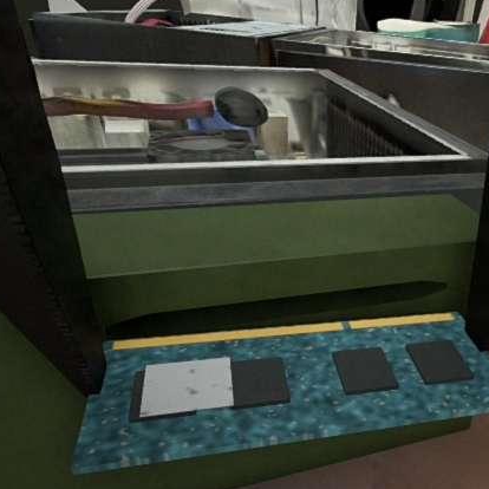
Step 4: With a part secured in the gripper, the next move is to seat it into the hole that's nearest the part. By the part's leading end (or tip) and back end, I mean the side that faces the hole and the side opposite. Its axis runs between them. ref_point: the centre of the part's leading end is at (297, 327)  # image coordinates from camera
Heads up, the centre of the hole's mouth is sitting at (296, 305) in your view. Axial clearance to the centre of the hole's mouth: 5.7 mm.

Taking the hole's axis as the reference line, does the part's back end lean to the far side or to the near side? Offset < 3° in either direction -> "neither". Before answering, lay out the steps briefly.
If it were straight, the part would be seen about 35° from end-on
It's seen about 34° from end-on
Its back end leans 35 - 34 = 1° to the near side, so its leading end points to the far side
Answer: neither
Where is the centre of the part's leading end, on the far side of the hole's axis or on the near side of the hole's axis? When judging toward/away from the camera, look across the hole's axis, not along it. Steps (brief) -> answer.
Leading end at (297, 327), hole at (296, 305)
Gap along the axis ≈ 5.7 mm
Pushed straight in, it lands at (290, 312)
Its miss has a component of 3.7 px to the far side
Scale that way ≈ 4.18 px/mm
Offset = 3.7 / 4.18 = 0.9 mm
Answer: Far side
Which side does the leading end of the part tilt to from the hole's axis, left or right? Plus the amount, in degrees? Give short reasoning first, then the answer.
Leading end at (297, 327)
20 mm back along its center line: (315, 392)
If it were straight, that would be at (328, 389)
The difference has a component of 12.8 px left
At about 6.14 px/mm, that's 12.8 / 6.14 = 2.1 mm
Its back end leans asin(2.1 / 20) = 6° that way, so its leading end points right
Answer: 6° right
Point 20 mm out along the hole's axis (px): (326, 361)
